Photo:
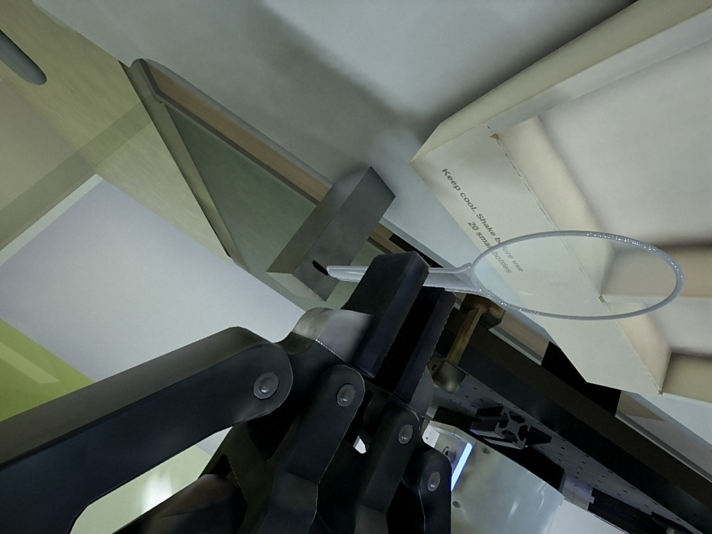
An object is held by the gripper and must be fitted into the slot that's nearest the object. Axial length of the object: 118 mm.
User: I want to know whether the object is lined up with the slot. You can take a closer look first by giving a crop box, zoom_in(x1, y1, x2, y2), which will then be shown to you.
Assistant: zoom_in(300, 230, 400, 330)
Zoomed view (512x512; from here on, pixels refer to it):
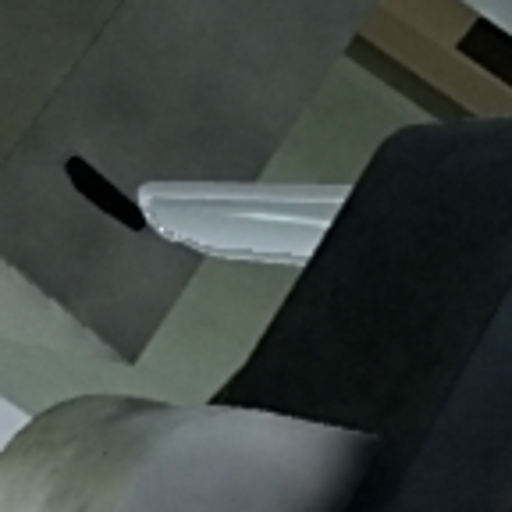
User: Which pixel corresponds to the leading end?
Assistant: [159, 221]
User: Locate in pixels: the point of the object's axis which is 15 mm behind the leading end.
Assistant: [243, 225]
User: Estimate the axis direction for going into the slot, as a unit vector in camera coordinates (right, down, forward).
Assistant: [-0.55, -0.01, 0.83]
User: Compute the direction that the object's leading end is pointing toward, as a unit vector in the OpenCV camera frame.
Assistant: [-0.56, 0.00, 0.83]
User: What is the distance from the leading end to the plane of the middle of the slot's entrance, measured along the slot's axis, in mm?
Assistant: 17.4
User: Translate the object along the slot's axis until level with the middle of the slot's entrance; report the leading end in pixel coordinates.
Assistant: [78, 217]
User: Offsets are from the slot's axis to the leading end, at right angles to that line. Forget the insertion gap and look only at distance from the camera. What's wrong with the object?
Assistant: Too close to the camera.
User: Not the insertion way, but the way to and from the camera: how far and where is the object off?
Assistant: 3.0 mm too close to the camera
